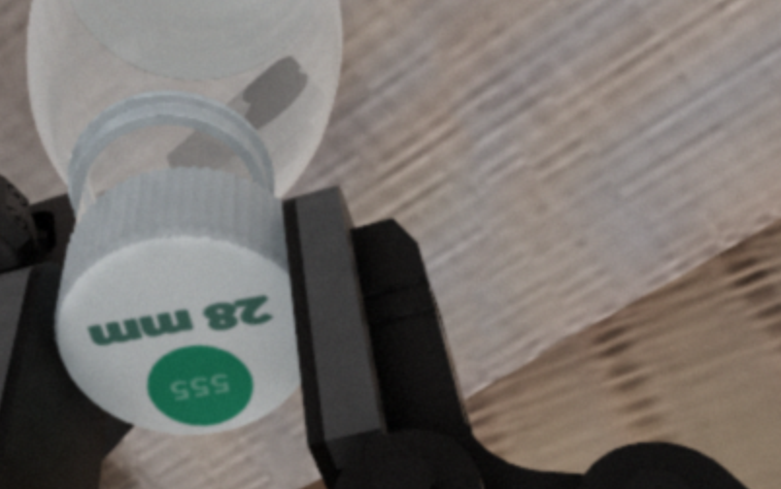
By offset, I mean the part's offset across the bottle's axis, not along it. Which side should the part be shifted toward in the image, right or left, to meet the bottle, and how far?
Left, 3.6 mm
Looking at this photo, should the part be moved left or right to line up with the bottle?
It should be moved left.
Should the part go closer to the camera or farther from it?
Farther
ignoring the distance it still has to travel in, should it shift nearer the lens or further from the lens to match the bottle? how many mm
further from the lens, 8.6 mm
